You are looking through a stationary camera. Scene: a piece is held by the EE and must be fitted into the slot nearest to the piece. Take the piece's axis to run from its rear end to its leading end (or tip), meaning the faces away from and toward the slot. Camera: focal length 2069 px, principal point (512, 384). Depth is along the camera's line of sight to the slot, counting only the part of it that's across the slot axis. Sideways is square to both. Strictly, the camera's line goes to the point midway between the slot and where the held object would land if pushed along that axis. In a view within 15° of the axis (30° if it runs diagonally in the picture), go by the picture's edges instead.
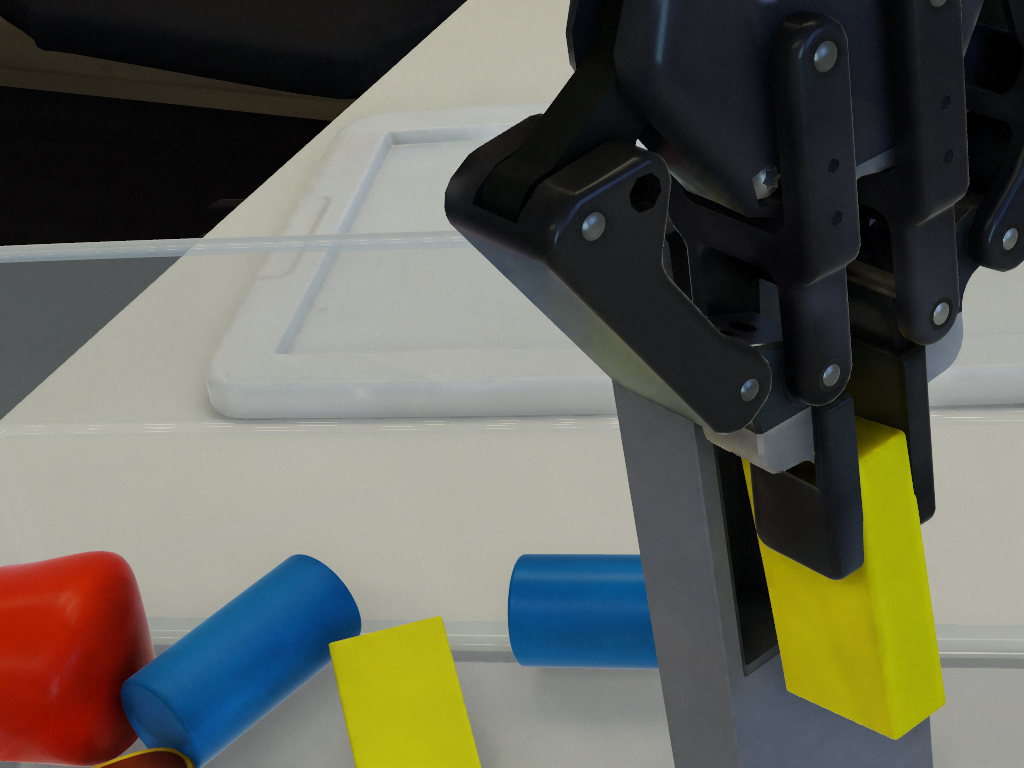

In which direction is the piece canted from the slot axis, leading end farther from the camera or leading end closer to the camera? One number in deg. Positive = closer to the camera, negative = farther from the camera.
-6
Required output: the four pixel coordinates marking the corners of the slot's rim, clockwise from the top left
(711, 405), (784, 359), (812, 618), (745, 667)
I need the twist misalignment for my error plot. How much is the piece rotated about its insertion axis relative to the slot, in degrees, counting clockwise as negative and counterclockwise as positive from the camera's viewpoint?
-2°
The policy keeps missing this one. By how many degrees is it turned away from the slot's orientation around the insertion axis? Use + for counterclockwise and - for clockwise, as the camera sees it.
-2°
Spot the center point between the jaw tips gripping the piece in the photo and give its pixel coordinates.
(843, 529)
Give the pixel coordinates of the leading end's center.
(787, 546)
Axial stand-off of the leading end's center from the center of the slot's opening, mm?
8 mm
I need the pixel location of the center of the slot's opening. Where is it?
(764, 518)
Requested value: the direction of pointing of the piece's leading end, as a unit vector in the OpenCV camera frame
[-0.60, -0.22, 0.77]
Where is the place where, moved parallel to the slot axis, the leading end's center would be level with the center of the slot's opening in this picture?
(757, 530)
